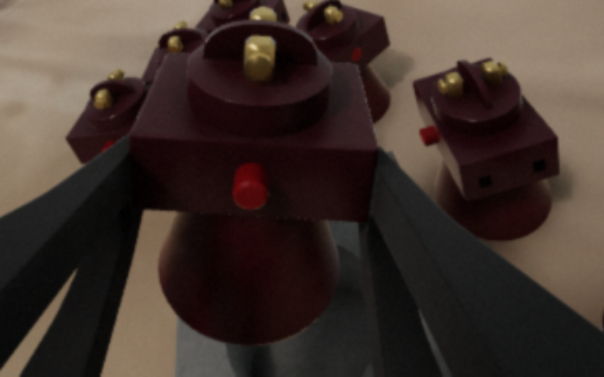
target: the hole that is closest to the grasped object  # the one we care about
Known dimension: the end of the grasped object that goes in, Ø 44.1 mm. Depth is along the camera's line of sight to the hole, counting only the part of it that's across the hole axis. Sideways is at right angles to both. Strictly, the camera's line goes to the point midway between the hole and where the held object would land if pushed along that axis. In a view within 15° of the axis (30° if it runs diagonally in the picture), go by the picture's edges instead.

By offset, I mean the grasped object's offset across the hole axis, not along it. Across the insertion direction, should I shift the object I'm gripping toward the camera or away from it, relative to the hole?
I should shift it away from the camera.

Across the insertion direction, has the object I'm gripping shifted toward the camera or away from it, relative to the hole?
It has shifted toward the camera.

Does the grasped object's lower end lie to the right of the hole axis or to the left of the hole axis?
left

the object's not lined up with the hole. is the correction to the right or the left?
to the right

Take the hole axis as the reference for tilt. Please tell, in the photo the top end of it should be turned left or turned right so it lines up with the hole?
left

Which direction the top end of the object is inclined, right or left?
It is inclined to the right.

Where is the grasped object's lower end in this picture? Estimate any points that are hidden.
(249, 257)

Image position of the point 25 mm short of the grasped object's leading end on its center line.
(254, 175)

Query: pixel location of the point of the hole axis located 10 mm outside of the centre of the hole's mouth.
(291, 293)

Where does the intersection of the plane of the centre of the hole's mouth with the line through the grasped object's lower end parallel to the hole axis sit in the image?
(287, 334)

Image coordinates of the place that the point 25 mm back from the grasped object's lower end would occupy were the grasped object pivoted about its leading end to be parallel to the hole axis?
(215, 188)
